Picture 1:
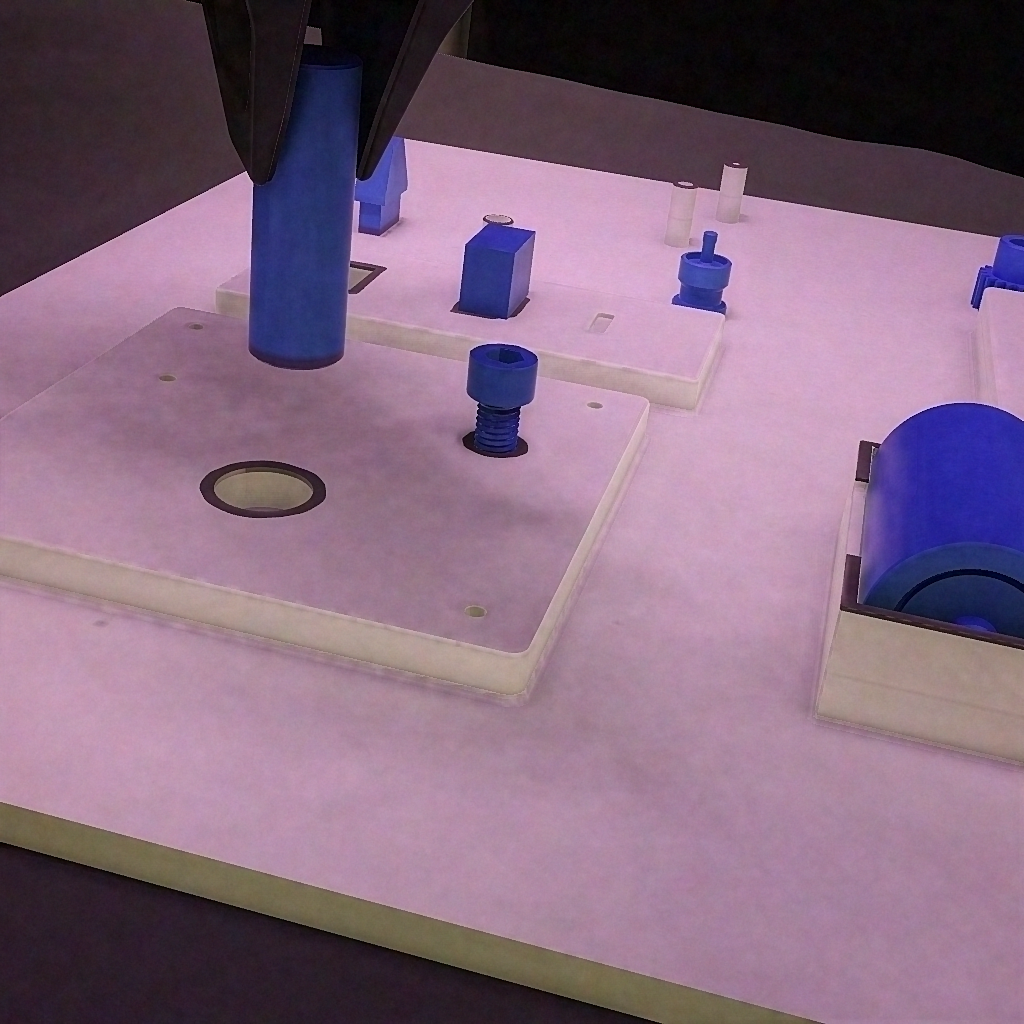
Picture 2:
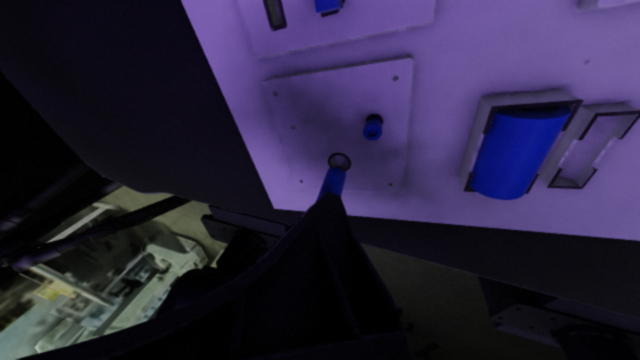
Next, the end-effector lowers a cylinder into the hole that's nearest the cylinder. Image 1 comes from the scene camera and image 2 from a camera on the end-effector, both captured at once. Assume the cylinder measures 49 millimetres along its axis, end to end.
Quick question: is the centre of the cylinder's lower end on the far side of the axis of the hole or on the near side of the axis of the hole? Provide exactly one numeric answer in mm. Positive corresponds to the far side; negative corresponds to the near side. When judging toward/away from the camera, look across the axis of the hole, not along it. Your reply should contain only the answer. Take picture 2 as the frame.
-6

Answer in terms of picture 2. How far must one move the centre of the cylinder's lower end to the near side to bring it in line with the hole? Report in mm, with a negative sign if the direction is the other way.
-6

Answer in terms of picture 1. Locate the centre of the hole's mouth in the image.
(263, 488)

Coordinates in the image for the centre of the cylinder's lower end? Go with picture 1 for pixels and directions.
(296, 352)

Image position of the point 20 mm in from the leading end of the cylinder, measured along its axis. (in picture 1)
(301, 238)

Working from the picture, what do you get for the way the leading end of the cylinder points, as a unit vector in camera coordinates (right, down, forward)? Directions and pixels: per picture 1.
[-0.12, 0.87, 0.47]

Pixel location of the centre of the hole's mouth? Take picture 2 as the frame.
(339, 163)

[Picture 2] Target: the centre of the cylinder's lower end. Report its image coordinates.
(336, 174)

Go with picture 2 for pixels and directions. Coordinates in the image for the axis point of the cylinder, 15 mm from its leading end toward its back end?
(332, 186)

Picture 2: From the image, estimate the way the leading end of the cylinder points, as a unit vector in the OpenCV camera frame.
[0.25, -0.63, 0.74]

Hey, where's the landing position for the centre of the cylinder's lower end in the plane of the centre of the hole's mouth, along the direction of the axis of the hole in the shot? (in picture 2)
(342, 158)

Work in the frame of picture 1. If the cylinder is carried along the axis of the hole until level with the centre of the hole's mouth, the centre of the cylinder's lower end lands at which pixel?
(291, 481)
